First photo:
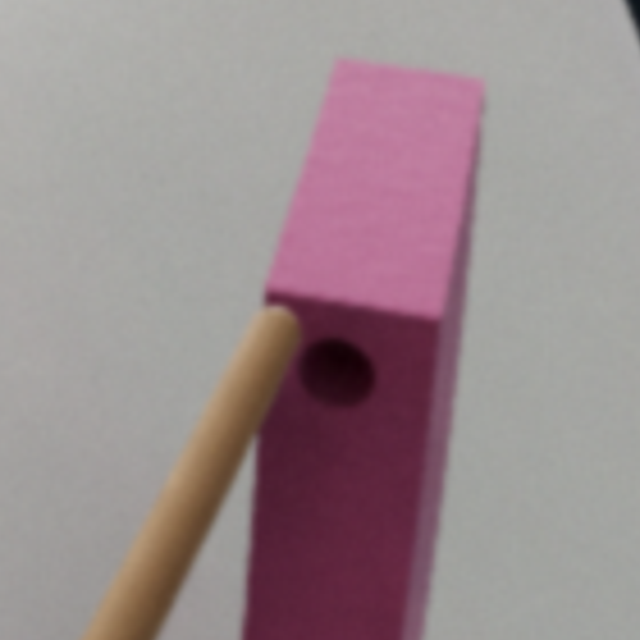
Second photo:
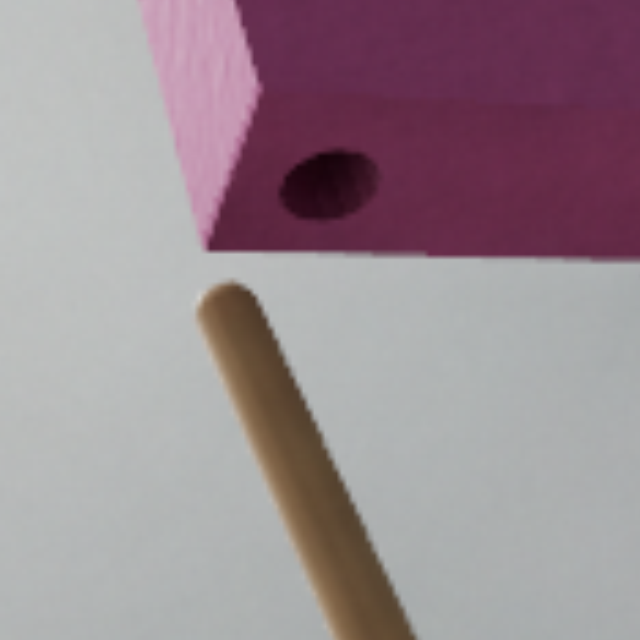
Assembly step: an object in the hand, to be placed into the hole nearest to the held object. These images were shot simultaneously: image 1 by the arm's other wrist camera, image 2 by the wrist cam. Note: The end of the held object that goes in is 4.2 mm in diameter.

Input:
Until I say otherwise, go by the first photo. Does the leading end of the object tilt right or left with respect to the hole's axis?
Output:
Right

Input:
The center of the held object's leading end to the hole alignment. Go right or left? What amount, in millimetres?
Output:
5 mm right

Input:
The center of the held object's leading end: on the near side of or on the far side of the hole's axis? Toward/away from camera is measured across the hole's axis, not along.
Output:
Near side

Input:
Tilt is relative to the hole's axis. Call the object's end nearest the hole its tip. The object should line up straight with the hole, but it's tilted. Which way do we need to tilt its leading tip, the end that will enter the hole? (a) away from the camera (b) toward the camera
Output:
a

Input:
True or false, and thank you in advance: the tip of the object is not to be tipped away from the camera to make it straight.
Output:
False
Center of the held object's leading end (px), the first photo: (282, 316)
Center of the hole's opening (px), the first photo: (336, 373)
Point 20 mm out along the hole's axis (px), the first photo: (294, 525)
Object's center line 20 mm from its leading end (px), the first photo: (184, 513)
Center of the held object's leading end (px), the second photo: (215, 287)
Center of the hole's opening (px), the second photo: (330, 186)
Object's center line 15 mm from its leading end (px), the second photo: (318, 515)
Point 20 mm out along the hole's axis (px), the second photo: (411, 460)
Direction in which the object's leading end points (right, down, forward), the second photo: [-0.41, -0.85, 0.32]
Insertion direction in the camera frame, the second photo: [-0.26, -0.78, 0.57]
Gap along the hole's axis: 5 mm
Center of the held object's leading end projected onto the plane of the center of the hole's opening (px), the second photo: (200, 227)
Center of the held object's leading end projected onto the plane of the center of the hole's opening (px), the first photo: (291, 285)

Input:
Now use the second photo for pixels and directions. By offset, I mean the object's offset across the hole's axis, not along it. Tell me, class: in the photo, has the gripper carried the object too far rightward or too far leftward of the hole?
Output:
It has carried it too far leftward.
